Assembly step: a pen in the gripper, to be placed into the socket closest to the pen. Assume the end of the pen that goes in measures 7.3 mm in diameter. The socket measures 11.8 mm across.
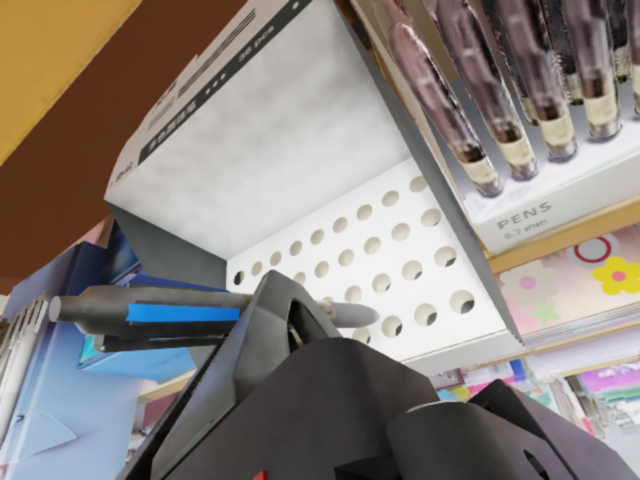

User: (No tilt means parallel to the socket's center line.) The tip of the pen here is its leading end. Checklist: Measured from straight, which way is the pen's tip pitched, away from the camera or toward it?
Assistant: The tip is pitched 9° away from the camera.
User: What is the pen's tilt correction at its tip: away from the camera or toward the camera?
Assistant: The tip needs 9° toward the camera.
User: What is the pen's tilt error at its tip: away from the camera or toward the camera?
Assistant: The tip is off by 9° away from the camera.
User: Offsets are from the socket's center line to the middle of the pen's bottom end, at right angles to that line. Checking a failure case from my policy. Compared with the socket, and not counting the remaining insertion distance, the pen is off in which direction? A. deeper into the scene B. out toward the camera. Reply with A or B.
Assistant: A
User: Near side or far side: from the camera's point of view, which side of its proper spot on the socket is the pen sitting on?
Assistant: Far side
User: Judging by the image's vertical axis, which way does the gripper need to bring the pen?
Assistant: Down
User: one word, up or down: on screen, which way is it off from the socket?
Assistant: up
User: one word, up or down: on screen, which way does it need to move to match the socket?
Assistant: down
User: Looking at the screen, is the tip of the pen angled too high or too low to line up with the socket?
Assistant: Too high
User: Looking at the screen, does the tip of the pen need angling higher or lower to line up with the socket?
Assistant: Lower
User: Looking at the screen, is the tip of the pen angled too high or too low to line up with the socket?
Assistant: Too high
